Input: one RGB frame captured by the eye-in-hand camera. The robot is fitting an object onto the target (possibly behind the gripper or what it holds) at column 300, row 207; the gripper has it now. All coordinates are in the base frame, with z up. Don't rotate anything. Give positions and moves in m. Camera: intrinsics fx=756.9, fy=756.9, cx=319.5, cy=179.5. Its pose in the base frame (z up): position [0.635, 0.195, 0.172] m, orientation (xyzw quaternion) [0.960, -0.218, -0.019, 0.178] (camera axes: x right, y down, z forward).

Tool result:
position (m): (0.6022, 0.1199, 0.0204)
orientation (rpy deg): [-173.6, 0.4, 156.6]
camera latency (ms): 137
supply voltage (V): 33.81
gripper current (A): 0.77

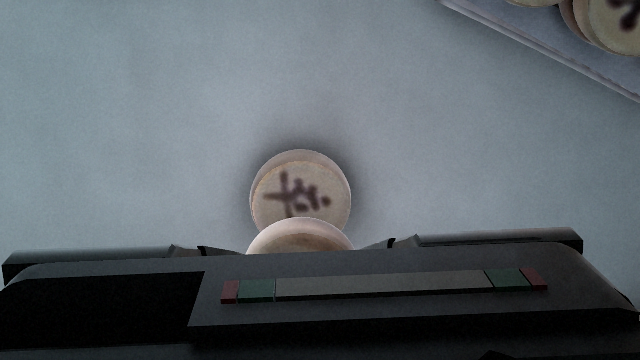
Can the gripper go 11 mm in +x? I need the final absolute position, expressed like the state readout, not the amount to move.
(0.6132, 0.1199, 0.0204)

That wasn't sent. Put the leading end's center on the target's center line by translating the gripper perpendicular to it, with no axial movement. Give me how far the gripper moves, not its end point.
(0.0020, 0.0033, 0.0000)
